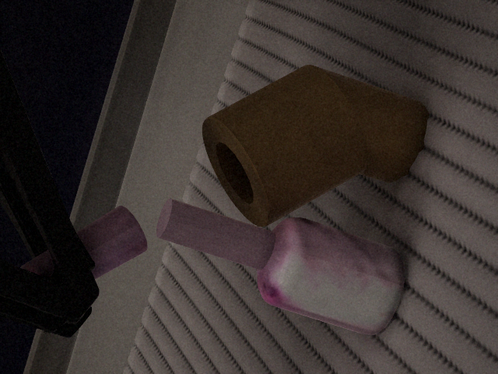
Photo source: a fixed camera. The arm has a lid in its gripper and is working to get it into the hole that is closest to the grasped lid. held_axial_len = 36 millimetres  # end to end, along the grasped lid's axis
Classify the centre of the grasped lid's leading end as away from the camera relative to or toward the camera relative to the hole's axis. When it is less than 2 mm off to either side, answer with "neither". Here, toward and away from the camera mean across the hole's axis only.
Away
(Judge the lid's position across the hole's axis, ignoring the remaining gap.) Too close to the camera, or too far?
Too far.
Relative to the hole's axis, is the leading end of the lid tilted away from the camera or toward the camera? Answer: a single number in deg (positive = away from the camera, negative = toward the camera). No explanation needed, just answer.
1
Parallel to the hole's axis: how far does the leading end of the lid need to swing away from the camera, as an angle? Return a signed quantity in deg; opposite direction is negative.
-1
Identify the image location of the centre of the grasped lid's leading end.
(134, 227)
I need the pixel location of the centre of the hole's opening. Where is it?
(234, 173)
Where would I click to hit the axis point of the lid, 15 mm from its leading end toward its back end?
(91, 252)
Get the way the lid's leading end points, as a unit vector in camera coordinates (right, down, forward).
[0.82, -0.48, 0.32]
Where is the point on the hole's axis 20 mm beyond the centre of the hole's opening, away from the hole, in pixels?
(177, 204)
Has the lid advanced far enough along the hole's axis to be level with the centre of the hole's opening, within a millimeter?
No
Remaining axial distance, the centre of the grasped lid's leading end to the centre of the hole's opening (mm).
33.7 mm
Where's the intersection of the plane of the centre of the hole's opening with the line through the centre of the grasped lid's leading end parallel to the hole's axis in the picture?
(230, 174)
